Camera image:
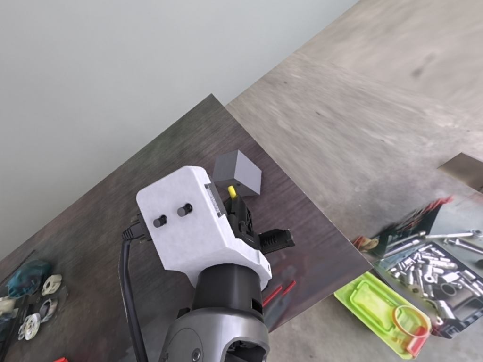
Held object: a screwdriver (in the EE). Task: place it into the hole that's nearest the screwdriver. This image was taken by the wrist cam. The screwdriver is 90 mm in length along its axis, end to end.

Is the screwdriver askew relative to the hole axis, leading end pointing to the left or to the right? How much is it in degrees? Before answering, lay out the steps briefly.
Leading end at (230, 186)
10 mm back along its center line: (232, 193)
If it were straight, that would be at (229, 193)
The difference has a component of 3.4 px to the right
At about 0.69 px/mm, that's 3.4 / 0.69 = 4.9 mm
Its tail end leans asin(4.9 / 10) = 29° that way, so its leading end points to the left
Answer: 29° left
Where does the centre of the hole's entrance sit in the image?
(237, 184)
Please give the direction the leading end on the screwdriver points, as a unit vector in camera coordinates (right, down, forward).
[-0.37, -0.91, 0.18]
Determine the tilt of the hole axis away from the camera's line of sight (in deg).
69
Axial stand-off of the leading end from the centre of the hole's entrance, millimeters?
3.6 mm
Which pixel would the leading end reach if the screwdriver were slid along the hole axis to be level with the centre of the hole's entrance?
(230, 184)
